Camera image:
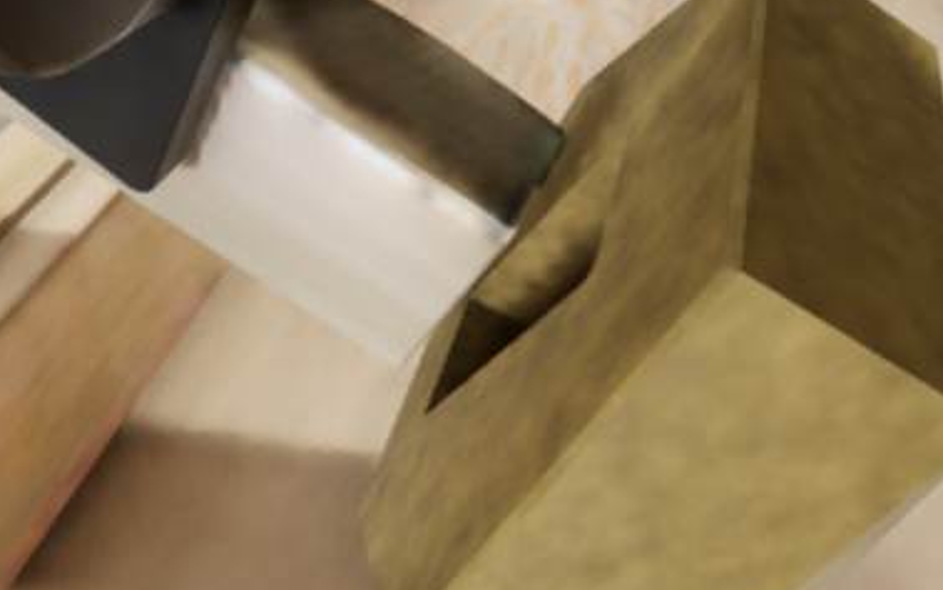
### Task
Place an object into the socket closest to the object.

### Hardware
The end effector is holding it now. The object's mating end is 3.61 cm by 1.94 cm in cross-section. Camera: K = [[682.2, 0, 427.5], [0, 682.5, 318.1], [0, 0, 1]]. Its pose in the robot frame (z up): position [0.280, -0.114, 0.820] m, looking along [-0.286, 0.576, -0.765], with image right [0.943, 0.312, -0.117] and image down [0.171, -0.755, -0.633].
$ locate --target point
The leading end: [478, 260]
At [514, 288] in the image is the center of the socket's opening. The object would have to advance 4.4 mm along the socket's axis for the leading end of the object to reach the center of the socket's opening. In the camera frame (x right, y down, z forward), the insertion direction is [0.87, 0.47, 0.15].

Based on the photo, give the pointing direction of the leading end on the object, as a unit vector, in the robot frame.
[0.86, -0.11, -0.49]
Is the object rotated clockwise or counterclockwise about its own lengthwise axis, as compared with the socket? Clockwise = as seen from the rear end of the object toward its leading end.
Clockwise
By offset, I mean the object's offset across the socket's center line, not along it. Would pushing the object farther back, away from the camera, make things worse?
Yes
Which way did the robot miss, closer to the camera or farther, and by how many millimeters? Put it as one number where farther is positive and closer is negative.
+5.6 mm
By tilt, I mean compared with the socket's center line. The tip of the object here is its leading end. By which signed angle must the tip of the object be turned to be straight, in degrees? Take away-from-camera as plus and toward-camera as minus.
+5°
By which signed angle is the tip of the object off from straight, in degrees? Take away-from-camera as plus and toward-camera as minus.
-5°
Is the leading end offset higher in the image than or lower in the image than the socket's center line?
Higher
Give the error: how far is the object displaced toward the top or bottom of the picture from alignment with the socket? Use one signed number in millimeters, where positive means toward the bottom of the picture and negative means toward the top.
-0.7 mm
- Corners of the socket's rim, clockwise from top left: [631, 123], [591, 277], [423, 417], [470, 294]
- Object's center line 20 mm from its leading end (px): [340, 169]
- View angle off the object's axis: 85°
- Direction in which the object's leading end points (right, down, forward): [0.84, 0.55, 0.07]
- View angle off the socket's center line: 76°
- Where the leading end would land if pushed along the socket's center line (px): [508, 277]
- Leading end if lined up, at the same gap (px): [482, 270]
